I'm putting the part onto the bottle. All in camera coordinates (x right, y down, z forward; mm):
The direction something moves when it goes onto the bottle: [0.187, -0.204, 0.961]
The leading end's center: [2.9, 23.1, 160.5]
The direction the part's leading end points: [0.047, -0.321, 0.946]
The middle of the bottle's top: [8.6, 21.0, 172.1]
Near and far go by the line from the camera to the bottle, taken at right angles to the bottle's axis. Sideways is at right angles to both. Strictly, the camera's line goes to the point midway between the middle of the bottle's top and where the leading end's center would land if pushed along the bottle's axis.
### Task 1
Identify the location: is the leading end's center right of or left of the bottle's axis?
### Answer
Left
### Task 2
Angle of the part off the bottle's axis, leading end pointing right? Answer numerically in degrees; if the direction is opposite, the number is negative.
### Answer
-10
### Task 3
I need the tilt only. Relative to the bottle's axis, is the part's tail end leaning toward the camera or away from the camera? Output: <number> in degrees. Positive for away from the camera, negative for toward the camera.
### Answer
3
